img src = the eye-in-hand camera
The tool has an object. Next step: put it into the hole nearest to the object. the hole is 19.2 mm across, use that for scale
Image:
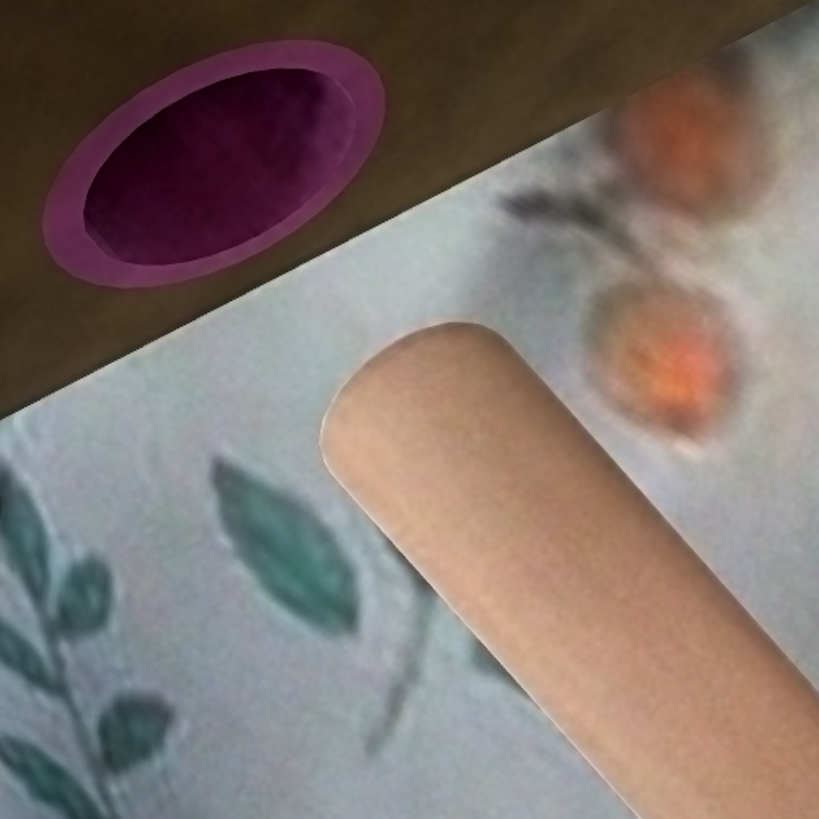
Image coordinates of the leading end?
[383, 362]
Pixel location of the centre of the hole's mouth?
[230, 172]
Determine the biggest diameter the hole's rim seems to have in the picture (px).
297
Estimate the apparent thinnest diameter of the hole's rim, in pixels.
157
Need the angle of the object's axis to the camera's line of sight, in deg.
71
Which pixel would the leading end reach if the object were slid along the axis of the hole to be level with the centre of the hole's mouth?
[249, 200]
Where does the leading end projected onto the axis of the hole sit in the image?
[372, 343]
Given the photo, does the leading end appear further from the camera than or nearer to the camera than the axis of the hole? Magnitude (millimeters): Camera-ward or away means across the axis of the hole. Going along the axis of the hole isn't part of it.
4.4 mm further
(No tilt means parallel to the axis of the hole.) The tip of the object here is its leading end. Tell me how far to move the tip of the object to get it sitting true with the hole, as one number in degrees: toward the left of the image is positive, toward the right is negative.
-2°
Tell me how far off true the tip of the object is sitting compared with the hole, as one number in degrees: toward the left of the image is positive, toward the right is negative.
2°
